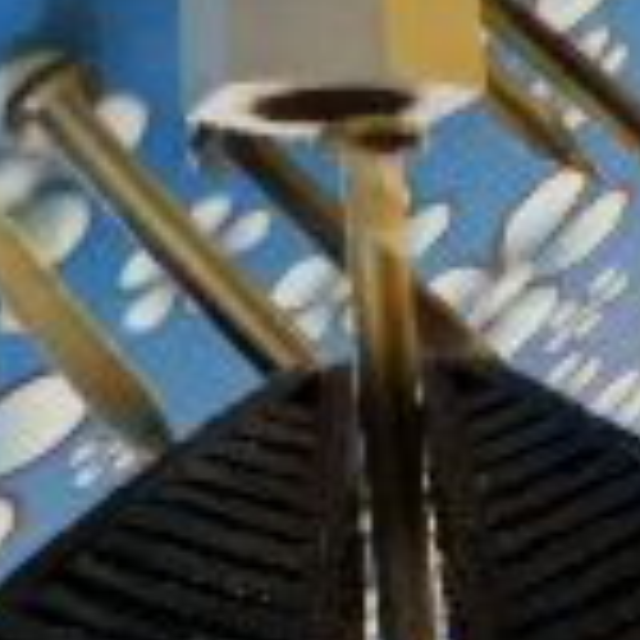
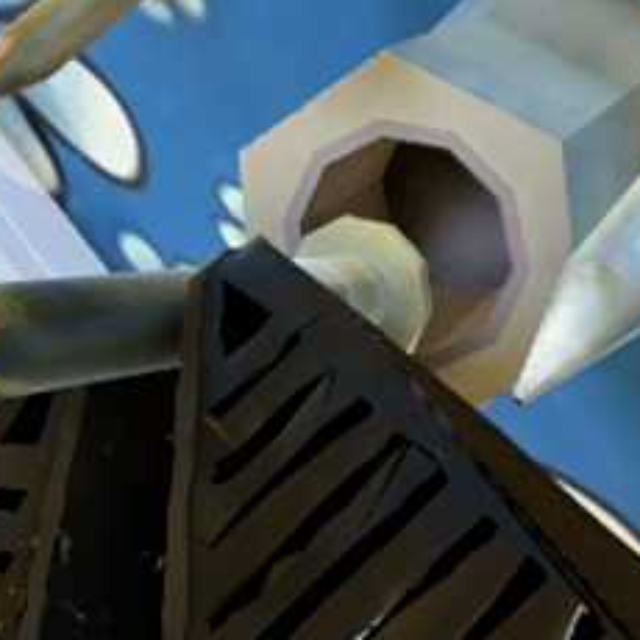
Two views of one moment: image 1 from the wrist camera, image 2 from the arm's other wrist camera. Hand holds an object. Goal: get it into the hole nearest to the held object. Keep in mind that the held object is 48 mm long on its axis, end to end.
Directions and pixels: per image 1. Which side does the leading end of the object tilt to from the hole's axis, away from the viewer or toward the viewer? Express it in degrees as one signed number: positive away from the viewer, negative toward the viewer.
-10.3
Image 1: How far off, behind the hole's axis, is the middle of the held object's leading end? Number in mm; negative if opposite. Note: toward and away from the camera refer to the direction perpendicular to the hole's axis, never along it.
-1.7
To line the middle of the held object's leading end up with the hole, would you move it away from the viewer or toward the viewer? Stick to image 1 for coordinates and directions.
away
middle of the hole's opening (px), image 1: (332, 106)
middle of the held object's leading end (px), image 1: (367, 117)
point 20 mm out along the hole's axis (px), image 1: (347, 360)
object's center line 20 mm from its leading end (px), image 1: (386, 373)
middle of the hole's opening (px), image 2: (403, 245)
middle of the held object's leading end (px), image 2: (370, 292)
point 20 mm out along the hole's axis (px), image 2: (298, 319)
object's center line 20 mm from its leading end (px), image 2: (229, 310)
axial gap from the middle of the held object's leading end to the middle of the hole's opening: 1.3 mm
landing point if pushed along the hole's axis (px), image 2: (377, 287)
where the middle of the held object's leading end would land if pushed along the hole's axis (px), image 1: (366, 100)
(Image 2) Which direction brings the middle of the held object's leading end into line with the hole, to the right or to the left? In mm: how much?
1.7 mm right
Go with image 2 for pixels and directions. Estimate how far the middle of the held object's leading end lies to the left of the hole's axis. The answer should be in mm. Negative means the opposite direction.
1.7
